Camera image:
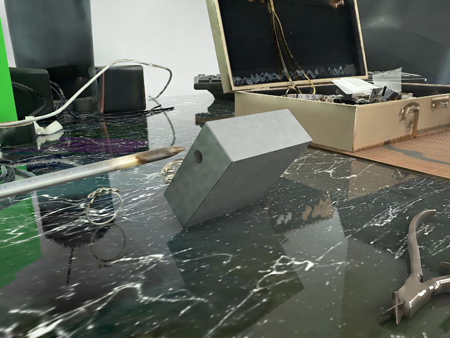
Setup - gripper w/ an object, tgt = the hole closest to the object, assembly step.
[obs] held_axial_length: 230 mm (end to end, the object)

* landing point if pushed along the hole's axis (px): (194, 146)
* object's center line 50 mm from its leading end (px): (67, 174)
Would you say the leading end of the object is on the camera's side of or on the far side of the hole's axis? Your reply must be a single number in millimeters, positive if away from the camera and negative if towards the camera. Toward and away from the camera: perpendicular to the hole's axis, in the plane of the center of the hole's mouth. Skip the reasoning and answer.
0.8
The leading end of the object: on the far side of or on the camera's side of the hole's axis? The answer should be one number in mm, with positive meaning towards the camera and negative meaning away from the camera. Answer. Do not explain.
-0.8
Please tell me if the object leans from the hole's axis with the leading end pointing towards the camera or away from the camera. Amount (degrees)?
towards, 12 degrees
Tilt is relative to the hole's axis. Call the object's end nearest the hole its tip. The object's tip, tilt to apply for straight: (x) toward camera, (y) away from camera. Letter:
y
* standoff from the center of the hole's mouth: 5.3 mm
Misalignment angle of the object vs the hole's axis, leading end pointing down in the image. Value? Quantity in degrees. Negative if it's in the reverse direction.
0
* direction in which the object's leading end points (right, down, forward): [0.85, -0.23, 0.47]
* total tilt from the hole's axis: 12 degrees
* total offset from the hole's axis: 5.0 mm
